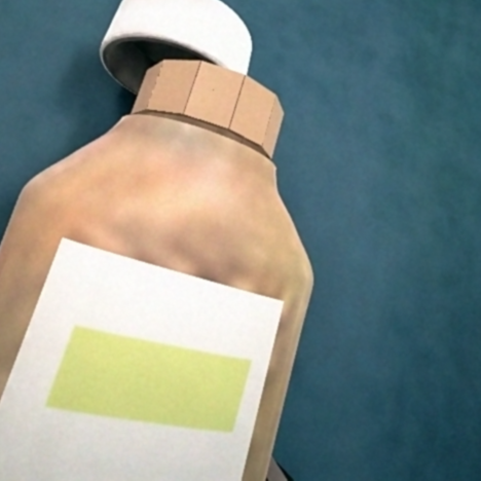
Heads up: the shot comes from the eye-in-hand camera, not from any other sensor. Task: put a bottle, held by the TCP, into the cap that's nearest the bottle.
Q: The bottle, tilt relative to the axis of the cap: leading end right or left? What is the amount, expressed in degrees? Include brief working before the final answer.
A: Leading end at (212, 98)
50 mm back along its center line: (148, 297)
If it were straight, that would be at (153, 302)
The difference has a component of 5.7 px left
At about 4.5 px/mm, that's 5.7 / 4.5 = 1.3 mm
Its back end leans asin(1.3 / 50) = 1° that way, so its leading end points right
=> 1 deg right
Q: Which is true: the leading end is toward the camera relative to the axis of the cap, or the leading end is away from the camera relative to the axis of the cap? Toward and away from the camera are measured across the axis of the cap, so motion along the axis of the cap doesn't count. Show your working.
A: Leading end at (212, 98), cap at (169, 82)
Gap along the axis ≈ 4.8 mm
Pushed straight in, it lands at (217, 81)
Its miss has a component of 14.7 px toward the camera
Scale that way ≈ 1.68 px/mm
Offset = 14.7 / 1.68 = 8.8 mm
=> Toward
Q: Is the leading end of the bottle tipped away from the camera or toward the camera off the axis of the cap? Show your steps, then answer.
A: Leading end at (212, 98)
50 mm back along its center line: (148, 297)
If it were straight, that would be at (153, 302)
The difference has a component of 2.9 px away from the camera
At about 1.15 px/mm, that's 2.9 / 1.15 = 2.5 mm
Its back end leans asin(2.5 / 50) = 3° that way, so its leading end points toward the camera
=> Toward
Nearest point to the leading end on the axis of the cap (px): (164, 97)
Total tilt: 3 deg
